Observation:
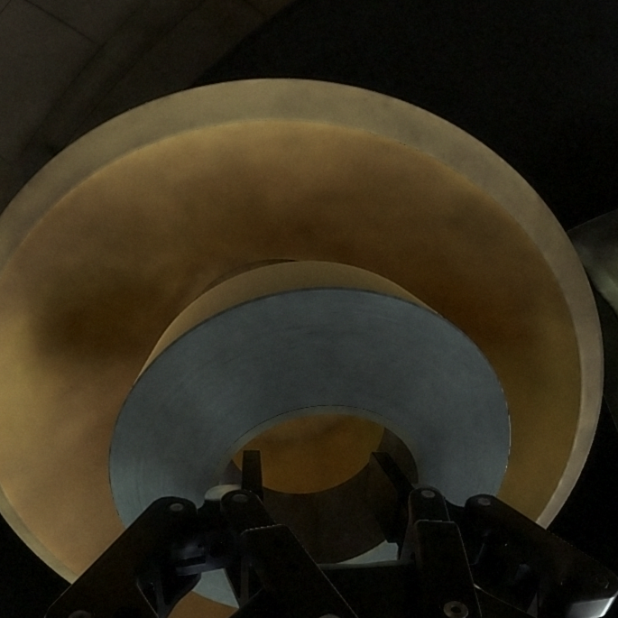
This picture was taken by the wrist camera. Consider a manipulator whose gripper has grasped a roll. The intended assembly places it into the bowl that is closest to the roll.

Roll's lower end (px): [305, 432]
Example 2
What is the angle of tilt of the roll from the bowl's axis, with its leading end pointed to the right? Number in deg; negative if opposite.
-6
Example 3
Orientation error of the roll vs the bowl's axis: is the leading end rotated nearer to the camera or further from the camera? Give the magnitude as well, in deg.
Further, 1°
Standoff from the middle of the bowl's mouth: 13.4 mm
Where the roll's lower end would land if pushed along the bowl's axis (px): [305, 417]
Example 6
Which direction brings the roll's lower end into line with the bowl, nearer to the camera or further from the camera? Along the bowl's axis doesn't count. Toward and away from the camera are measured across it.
Further
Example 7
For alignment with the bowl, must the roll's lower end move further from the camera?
Yes
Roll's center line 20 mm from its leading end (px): [311, 457]
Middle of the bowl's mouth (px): [281, 442]
